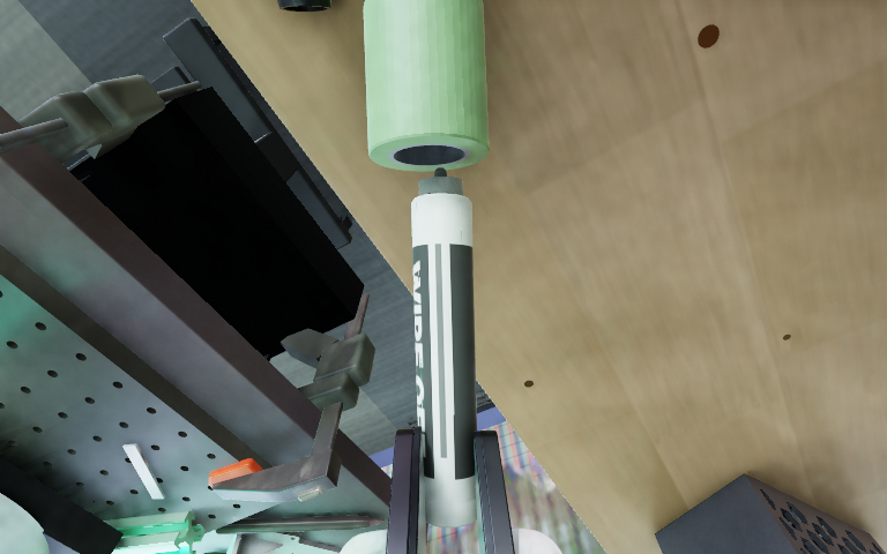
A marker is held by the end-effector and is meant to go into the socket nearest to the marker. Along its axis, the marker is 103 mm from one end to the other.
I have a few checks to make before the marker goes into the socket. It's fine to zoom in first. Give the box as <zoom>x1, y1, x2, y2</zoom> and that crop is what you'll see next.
<zoom>300, 0, 650, 350</zoom>
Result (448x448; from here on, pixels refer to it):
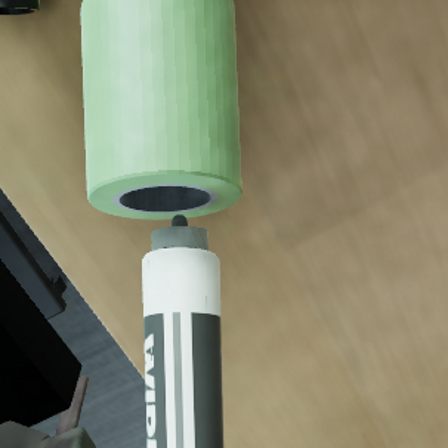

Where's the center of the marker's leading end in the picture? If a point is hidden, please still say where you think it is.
[179, 214]

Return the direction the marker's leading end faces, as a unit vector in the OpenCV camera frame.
[-0.02, -1.00, 0.03]

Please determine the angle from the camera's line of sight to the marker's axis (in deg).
75°

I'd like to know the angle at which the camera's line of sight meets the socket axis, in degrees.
73°

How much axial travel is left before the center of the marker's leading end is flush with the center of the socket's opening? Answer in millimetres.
2 mm

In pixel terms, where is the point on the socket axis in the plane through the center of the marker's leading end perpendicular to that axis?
[165, 210]

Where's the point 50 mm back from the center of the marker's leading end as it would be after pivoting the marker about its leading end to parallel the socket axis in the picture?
[187, 431]

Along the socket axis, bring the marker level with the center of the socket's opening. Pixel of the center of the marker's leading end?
[178, 204]

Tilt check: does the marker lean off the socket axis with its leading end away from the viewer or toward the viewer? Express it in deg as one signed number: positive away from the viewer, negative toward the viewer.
0

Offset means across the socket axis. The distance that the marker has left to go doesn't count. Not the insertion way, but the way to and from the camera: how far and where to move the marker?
4 mm closer to the camera

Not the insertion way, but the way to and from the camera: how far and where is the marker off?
4 mm too far from the camera
